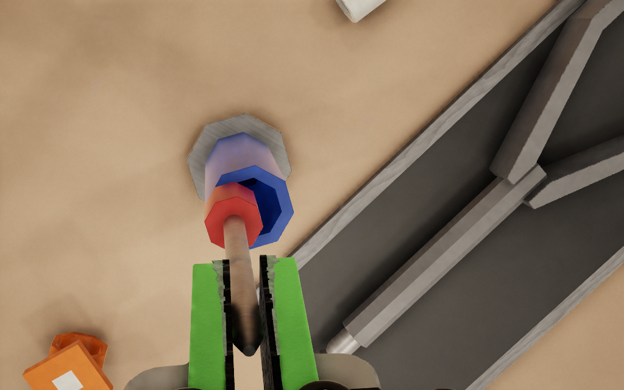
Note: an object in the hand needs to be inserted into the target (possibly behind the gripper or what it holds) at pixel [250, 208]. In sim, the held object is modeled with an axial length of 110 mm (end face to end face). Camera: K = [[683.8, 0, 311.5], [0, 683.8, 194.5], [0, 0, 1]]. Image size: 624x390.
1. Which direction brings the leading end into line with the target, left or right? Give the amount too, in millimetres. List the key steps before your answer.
Leading end at (231, 207), target at (250, 208)
Gap along the axis ≈ 1.0 mm
Pushed straight in, it lands at (231, 206)
Its miss has a component of 17.6 px left
Scale that way ≈ 2.78 px/mm
Offset = 17.6 / 2.78 = 6.3 mm
So: Right, 6.3 mm

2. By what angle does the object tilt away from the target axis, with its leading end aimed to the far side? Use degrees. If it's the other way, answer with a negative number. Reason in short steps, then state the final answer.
Leading end at (231, 207)
50 mm back along its center line: (237, 253)
If it were straight, that would be at (238, 252)
The difference has a component of 1.2 px to the far side
At about 3.28 px/mm, that's 1.2 / 3.28 = 0.4 mm
Its back end leans asin(0.4 / 50) = 0° that way
So: 0
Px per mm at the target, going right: 2.8
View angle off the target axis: 16°
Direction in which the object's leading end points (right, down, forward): [-0.14, -0.25, 0.96]
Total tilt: 1°
